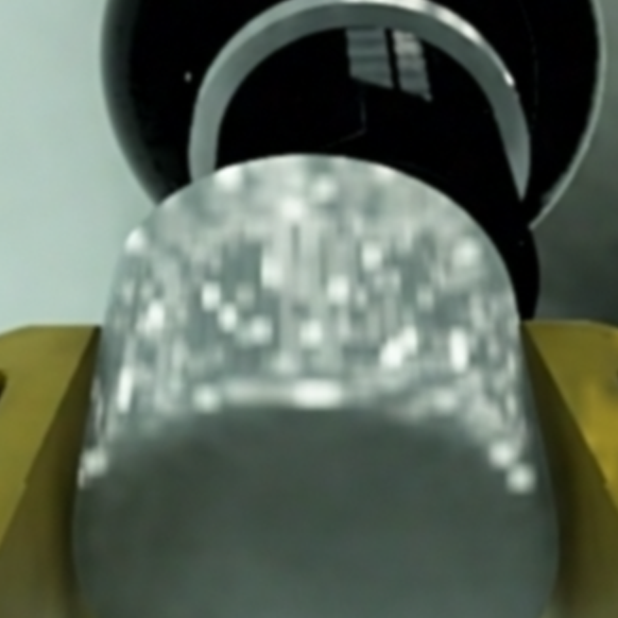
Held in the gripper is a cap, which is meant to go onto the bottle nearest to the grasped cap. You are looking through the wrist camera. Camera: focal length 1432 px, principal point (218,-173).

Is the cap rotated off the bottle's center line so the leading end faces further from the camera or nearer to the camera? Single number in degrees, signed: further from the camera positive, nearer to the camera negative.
-9
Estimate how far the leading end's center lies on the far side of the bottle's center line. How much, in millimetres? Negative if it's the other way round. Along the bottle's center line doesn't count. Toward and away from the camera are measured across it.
0
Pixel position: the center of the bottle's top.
(370,282)
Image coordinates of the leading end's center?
(308,320)
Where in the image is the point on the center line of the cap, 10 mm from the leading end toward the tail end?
(311,438)
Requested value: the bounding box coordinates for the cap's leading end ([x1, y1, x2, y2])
[105, 153, 513, 468]
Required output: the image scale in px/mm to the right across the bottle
14.5
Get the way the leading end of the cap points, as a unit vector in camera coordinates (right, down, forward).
[0.04, -0.41, 0.91]
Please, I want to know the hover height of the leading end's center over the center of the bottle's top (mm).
4
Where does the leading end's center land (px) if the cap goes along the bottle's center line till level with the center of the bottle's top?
(307,289)
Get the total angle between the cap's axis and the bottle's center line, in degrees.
9
